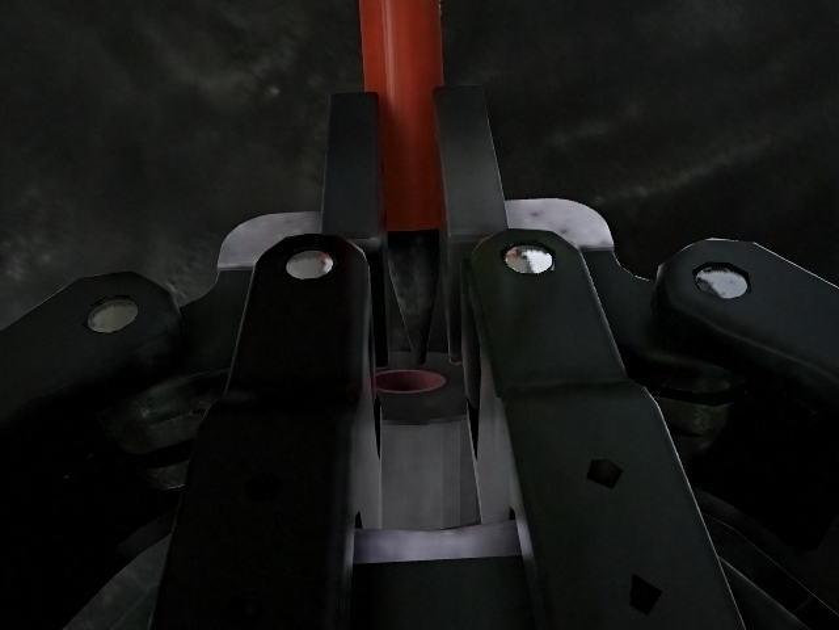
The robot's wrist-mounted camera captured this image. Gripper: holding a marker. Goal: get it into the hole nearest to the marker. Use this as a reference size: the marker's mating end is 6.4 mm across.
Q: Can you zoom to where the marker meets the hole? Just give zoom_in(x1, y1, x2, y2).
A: zoom_in(290, 210, 580, 500)
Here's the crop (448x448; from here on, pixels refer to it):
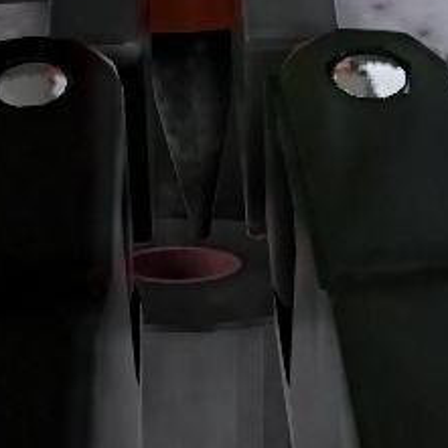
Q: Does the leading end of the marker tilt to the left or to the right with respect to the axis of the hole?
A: right
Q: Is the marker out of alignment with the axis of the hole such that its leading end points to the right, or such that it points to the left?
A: right
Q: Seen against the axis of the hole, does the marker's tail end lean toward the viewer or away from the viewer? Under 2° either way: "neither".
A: neither
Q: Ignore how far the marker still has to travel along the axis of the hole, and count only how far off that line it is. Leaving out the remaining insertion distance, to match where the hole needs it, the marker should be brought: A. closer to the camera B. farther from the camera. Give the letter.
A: A
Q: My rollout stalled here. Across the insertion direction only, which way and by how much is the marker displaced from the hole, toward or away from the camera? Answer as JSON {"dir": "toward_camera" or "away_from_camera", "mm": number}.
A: {"dir": "away_from_camera", "mm": 2}
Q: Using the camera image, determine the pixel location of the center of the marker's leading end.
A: (202, 239)
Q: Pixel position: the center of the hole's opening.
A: (177, 263)
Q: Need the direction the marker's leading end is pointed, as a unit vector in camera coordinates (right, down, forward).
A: [0.06, 0.98, 0.19]
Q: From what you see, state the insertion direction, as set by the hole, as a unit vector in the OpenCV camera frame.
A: [0.01, 0.98, 0.20]
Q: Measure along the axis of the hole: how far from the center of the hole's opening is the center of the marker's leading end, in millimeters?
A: 2 mm
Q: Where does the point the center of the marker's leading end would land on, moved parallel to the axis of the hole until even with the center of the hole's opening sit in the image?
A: (202, 257)
